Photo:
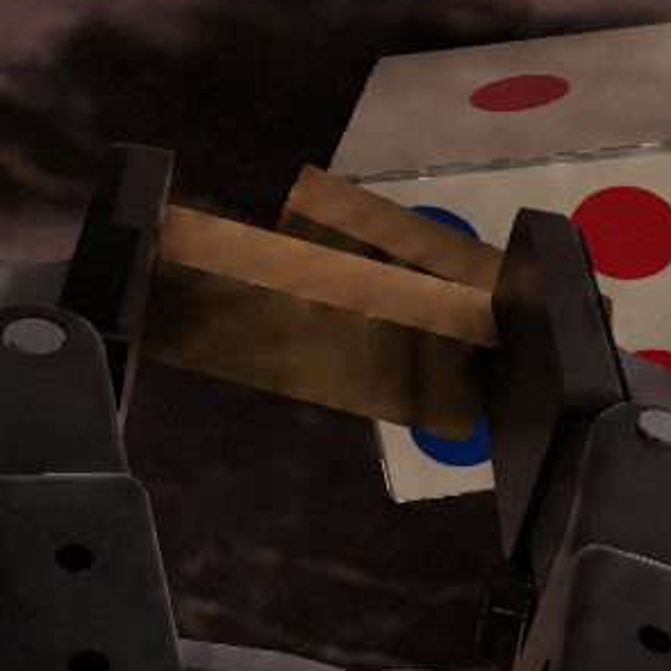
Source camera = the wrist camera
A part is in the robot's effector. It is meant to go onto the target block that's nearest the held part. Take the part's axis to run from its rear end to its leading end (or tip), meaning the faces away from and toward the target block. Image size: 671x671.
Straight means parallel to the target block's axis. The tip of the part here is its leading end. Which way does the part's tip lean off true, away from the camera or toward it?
Away
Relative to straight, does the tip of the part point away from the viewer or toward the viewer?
away
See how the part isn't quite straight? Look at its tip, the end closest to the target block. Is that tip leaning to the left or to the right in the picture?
Left
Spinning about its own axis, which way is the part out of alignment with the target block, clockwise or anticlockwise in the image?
It's out anticlockwise.
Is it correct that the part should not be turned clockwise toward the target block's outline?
No
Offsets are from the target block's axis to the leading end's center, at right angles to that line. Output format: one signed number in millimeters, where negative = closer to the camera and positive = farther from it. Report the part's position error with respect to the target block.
-6.8
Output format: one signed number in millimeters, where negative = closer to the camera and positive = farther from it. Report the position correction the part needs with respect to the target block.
6.8
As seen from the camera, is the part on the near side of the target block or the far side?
near
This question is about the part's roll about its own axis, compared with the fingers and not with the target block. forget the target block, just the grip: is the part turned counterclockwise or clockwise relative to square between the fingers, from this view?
clockwise
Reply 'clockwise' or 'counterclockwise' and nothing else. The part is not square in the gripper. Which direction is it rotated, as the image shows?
clockwise
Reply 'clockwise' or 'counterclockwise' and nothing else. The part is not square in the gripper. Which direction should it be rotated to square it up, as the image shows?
counterclockwise
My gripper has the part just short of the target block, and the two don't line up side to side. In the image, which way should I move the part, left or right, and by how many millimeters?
Right, 14.5 mm
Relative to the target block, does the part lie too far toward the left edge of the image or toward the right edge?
It lies too far toward the left edge.
